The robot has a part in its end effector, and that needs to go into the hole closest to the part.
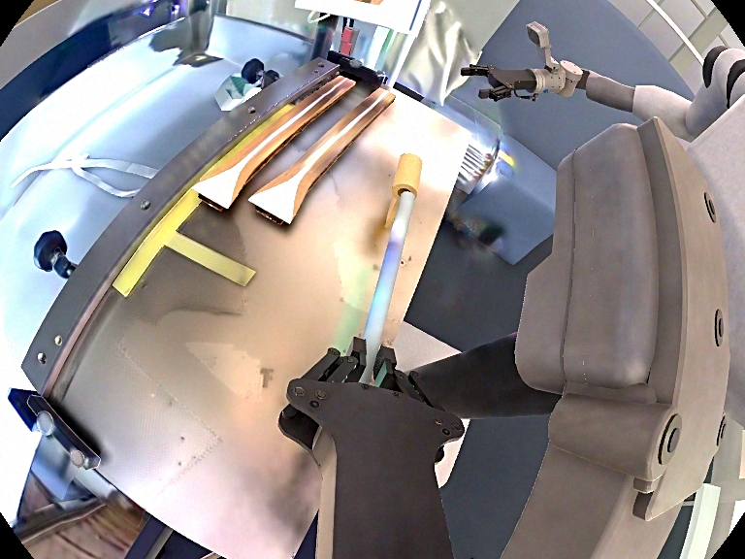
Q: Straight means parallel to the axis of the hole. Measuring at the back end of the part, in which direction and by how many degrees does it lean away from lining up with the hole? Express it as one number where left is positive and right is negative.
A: +1.8°
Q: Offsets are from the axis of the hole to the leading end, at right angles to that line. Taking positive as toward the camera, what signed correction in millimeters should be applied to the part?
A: -9.0 mm
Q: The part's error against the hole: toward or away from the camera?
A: Toward
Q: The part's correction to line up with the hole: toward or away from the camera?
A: Away
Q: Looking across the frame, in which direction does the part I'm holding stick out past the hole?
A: To the right.
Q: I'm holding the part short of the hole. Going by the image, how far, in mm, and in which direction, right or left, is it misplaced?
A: 3.9 mm, right
